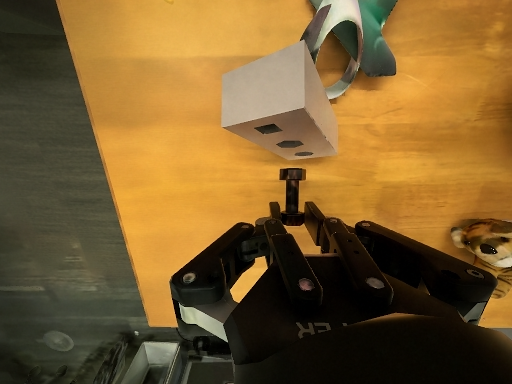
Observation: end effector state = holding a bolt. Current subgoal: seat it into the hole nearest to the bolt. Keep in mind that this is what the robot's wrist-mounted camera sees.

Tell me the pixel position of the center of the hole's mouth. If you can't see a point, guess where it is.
x=289, y=144

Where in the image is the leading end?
x=292, y=168

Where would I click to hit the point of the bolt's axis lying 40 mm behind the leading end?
x=291, y=214

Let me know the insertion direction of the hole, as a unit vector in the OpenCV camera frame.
[0.01, -1.00, 0.04]

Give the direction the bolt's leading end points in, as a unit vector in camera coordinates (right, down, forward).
[0.01, -1.00, -0.08]

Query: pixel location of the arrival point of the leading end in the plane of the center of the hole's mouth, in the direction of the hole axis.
x=292, y=146

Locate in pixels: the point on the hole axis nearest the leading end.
x=289, y=166

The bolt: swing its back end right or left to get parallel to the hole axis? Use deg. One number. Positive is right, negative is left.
+1.4

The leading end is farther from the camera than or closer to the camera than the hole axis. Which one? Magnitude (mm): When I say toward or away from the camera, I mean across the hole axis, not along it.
Unclear from this view: somewhere between 3.0 mm closer and 10.0 mm farther. A closer look or another angle would help.

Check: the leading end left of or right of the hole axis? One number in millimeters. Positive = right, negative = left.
+2.5

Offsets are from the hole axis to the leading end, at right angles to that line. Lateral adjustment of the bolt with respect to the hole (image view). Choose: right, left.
Left

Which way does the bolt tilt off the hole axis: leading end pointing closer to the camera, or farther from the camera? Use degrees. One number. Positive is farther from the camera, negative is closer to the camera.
-6.4
